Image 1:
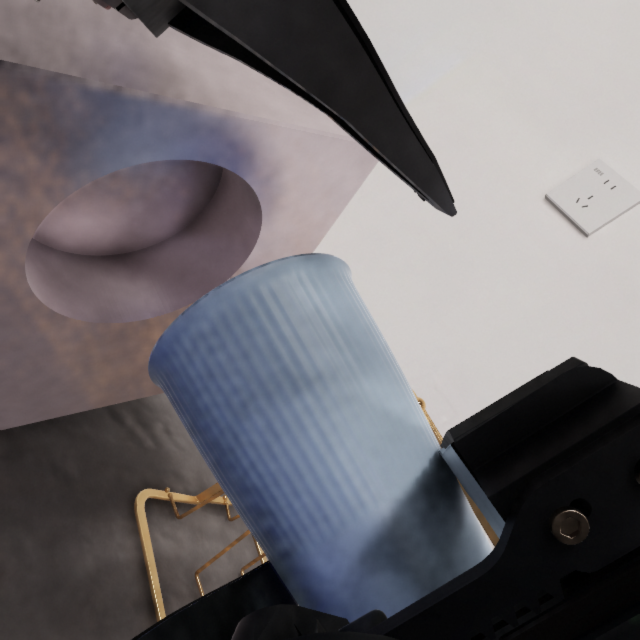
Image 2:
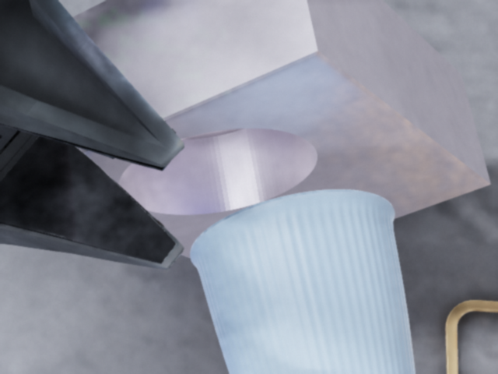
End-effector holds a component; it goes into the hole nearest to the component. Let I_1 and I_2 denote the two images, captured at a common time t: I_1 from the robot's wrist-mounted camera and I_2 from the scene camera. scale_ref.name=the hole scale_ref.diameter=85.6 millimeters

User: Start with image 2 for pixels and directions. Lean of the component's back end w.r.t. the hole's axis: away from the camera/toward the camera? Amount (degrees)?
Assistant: Toward, 1.0°
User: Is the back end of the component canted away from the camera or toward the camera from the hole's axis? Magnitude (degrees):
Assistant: Toward, 1.0°
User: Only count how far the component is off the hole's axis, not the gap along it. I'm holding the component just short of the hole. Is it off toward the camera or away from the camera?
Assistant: It's off toward the camera.
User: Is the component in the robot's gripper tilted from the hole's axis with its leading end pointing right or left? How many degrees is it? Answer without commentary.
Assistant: Left, 1.9°
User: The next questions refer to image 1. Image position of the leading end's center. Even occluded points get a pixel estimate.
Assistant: (256, 327)
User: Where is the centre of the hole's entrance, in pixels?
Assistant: (157, 253)
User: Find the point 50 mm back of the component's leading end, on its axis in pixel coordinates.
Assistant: (321, 441)
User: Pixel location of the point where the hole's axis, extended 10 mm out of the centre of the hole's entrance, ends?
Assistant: (167, 274)
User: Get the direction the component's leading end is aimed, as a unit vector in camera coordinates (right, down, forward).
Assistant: [-0.51, -0.79, 0.35]
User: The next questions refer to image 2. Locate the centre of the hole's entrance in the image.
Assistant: (218, 174)
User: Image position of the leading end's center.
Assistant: (292, 234)
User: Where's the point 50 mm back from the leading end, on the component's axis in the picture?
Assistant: (319, 351)
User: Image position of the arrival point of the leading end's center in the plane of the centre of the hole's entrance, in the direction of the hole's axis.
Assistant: (276, 154)
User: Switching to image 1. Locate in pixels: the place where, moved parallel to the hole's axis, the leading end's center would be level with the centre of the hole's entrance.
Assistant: (218, 256)
